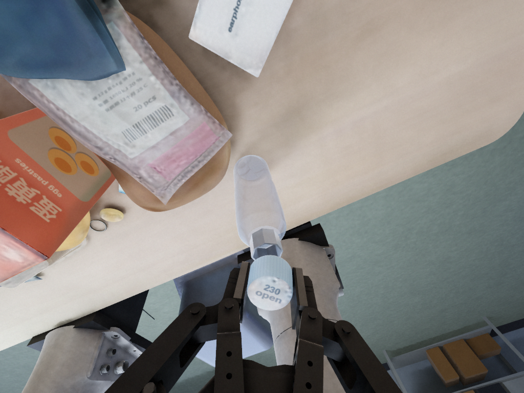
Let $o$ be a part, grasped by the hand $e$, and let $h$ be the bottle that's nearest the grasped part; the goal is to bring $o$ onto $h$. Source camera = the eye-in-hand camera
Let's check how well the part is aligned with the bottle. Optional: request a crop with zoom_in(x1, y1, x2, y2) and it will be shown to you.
zoom_in(220, 210, 330, 320)
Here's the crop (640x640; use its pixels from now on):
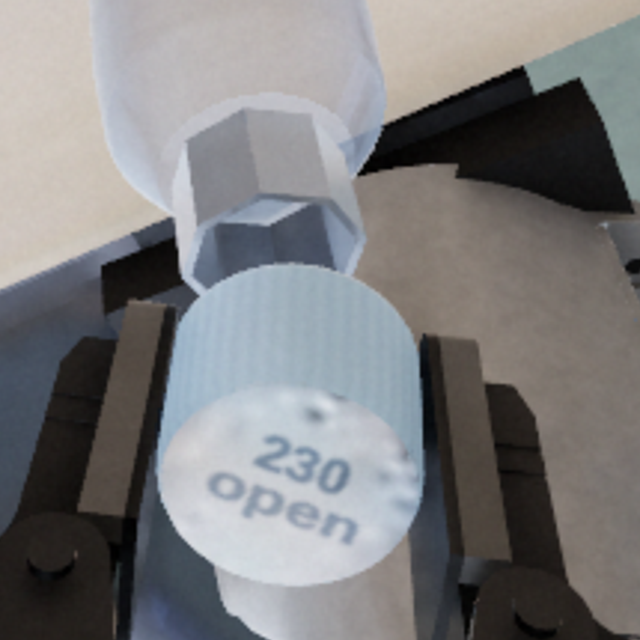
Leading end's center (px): (294, 364)
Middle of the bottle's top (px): (274, 258)
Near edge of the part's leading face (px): (279, 260)
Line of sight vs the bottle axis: 49°
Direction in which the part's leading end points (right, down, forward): [0.07, -0.36, 0.93]
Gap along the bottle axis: 2.19 cm
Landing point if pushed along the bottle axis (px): (270, 243)

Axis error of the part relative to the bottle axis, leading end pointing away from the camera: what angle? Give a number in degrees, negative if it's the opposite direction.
14

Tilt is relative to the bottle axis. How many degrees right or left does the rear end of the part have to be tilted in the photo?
9° right.

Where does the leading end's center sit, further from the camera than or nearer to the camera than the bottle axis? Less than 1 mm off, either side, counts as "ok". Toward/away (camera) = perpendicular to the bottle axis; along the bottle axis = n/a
Nearer
